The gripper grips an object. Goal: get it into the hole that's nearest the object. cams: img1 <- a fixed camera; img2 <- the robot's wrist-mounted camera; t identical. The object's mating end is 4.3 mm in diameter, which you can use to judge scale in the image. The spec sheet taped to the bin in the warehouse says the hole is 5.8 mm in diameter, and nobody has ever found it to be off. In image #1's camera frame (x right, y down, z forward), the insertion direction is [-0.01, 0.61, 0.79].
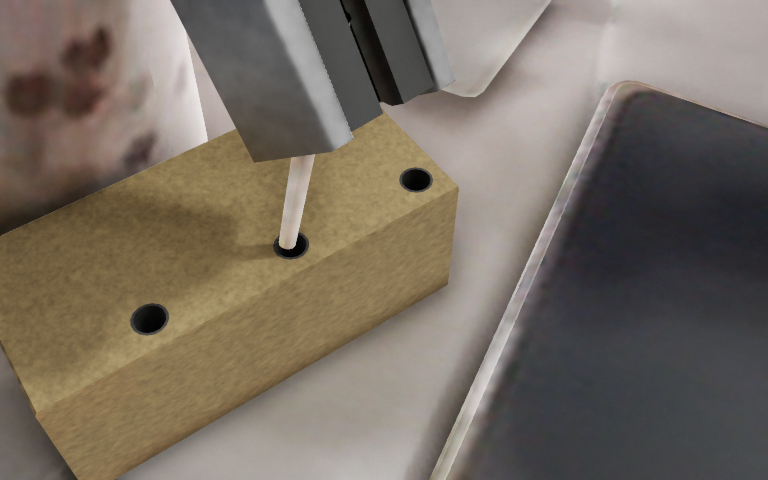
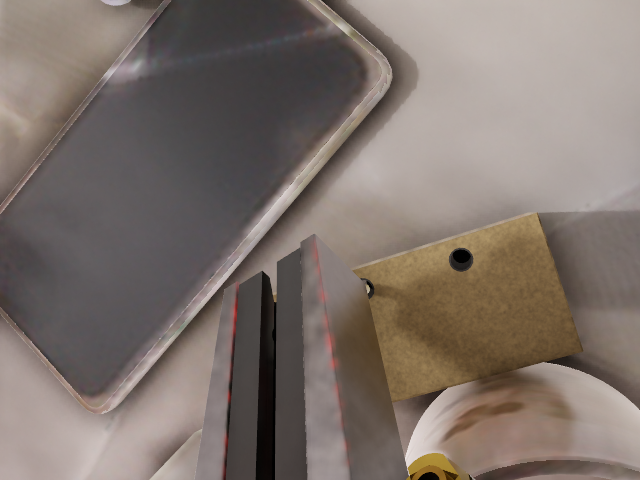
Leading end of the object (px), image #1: (287, 243)
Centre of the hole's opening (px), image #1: (291, 245)
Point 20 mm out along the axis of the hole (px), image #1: (282, 175)
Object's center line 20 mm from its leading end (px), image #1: (301, 159)
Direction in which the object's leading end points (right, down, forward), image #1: [-0.19, 0.75, 0.64]
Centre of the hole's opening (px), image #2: (362, 289)
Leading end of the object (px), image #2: (364, 288)
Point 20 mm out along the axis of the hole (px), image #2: (351, 297)
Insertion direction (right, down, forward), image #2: [0.20, -0.03, 0.98]
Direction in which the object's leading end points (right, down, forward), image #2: [0.42, -0.17, 0.89]
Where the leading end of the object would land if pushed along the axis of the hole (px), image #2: (365, 288)
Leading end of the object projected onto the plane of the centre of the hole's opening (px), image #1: (287, 247)
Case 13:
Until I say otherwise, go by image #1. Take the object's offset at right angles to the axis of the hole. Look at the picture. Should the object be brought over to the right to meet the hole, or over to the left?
right
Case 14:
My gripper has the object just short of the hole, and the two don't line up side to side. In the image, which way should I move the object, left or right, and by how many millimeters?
Right, 1 mm
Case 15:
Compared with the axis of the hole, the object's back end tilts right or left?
Right
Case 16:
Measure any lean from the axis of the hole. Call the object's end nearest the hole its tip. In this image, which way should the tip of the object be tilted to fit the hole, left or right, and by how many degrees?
Right, 12 degrees
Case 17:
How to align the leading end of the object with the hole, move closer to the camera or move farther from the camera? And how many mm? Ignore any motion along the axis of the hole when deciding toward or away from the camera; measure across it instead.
0 mm
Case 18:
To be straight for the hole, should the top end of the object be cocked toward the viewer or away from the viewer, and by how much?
Toward the viewer, 10°
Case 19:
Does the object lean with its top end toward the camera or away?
away
